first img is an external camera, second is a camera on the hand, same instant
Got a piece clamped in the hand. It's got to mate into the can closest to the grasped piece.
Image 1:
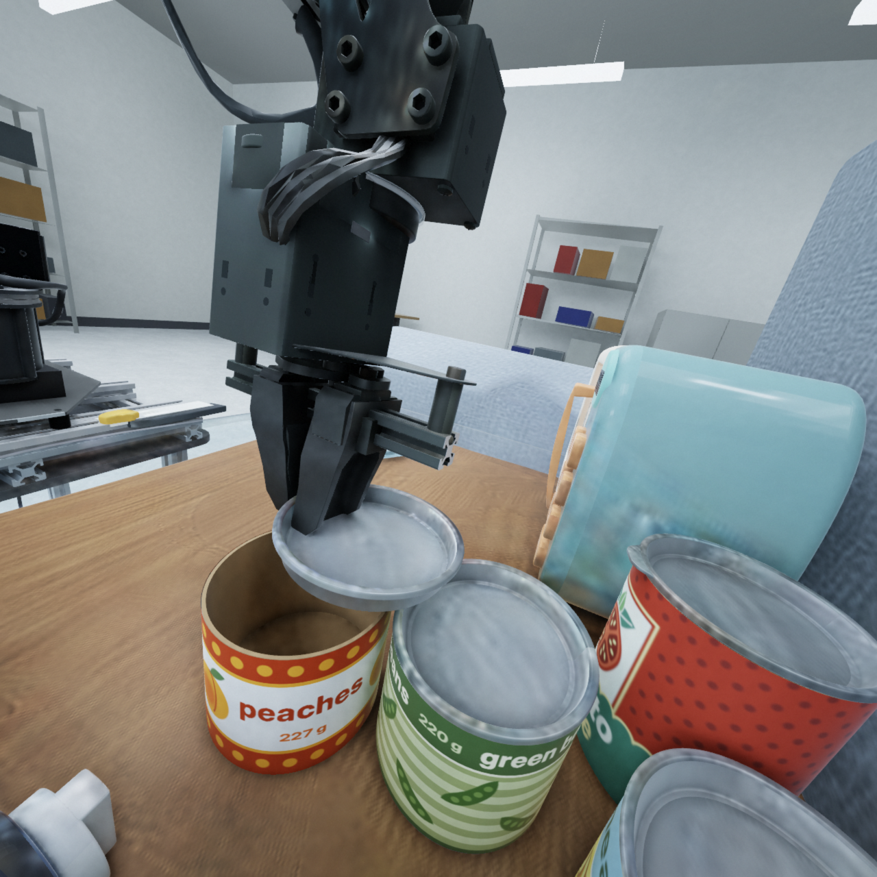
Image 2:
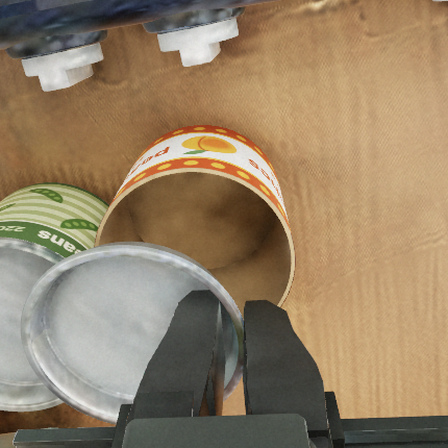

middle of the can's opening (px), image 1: [307, 577]
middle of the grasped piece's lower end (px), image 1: [370, 547]
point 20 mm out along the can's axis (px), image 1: [310, 531]
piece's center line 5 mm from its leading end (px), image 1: [372, 535]
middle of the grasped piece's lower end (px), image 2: [139, 325]
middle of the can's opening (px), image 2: [194, 262]
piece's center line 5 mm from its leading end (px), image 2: [135, 336]
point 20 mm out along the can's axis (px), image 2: [189, 297]
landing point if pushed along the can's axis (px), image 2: [146, 298]
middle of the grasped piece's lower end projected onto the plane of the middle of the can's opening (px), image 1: [365, 579]
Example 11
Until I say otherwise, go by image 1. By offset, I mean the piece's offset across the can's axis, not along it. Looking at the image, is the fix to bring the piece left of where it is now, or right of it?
The fix is to bring it left.
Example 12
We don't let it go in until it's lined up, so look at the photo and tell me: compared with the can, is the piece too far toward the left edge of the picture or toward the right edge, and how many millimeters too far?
Toward the right edge, 21.0 mm
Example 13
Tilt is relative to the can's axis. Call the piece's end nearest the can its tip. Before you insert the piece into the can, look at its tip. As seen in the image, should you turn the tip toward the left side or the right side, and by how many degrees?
The right side, 4 degrees
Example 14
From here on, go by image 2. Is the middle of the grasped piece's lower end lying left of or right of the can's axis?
left
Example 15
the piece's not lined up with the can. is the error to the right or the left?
to the left
